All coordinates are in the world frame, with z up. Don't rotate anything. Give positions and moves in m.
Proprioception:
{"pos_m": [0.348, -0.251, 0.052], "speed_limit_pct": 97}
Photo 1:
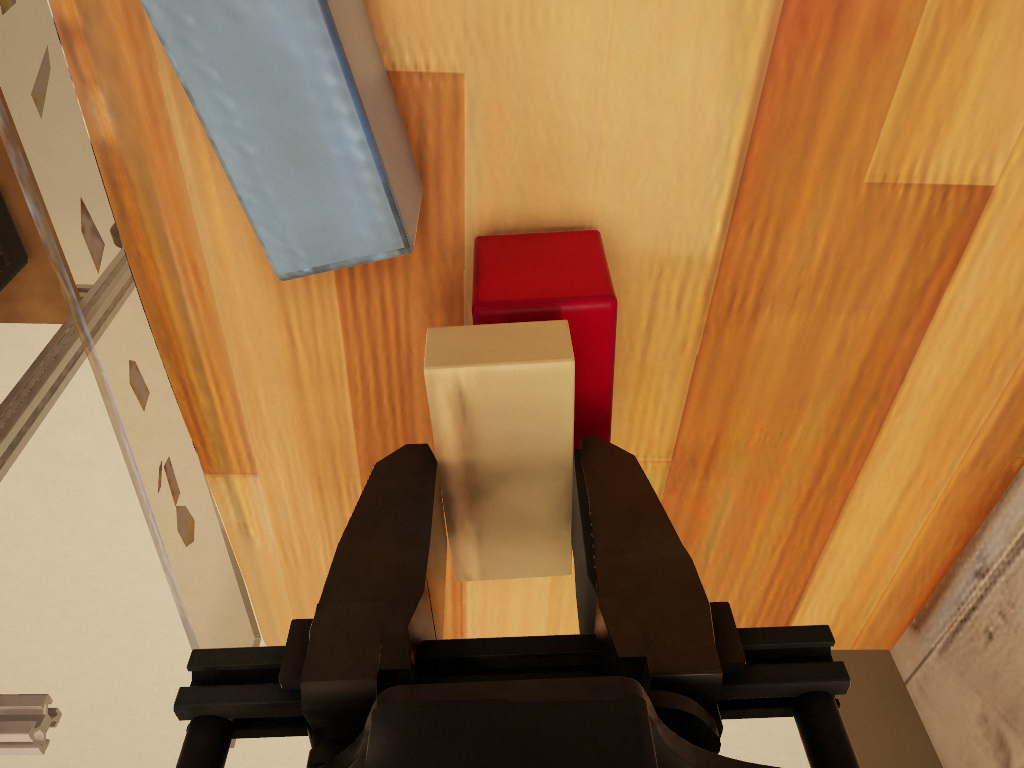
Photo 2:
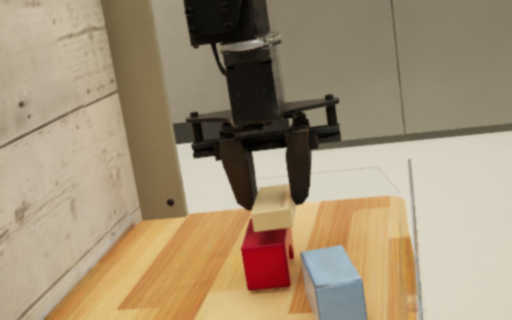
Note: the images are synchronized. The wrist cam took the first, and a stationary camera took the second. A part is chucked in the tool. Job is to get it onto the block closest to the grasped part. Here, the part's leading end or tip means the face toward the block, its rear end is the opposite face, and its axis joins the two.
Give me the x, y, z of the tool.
[0.348, -0.251, 0.052]
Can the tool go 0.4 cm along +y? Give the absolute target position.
[0.348, -0.247, 0.052]
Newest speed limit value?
97%
